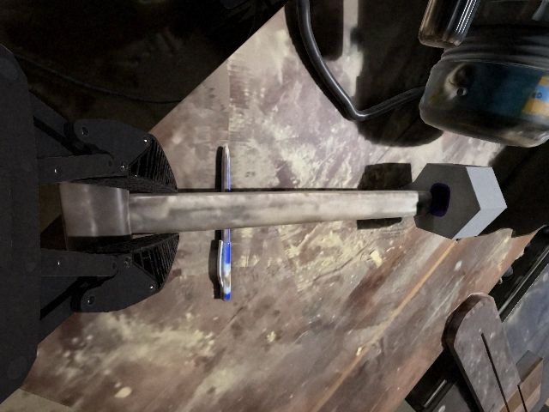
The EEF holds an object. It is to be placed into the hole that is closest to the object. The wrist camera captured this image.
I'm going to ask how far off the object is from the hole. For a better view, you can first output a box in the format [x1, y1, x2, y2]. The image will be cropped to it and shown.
[330, 140, 450, 260]
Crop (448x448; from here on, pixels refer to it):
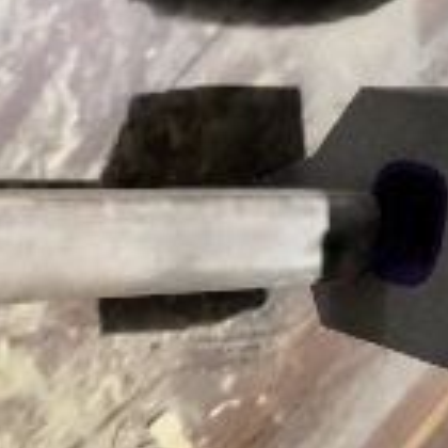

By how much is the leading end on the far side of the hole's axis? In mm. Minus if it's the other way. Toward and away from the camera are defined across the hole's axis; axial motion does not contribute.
13.0

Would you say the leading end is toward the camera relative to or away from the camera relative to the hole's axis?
away

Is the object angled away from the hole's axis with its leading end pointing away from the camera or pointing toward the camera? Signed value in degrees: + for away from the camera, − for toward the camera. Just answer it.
1

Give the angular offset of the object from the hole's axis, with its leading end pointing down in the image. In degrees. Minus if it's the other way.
1
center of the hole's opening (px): x=403, y=223
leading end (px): x=353, y=234
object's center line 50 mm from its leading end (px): x=220, y=240
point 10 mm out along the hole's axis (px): x=377, y=225
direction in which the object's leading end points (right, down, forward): [0.91, -0.04, 0.41]
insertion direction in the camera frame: [0.92, -0.05, 0.39]
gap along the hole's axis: 3.5 mm
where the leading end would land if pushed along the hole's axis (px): x=361, y=234
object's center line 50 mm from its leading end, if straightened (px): x=217, y=243
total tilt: 1°
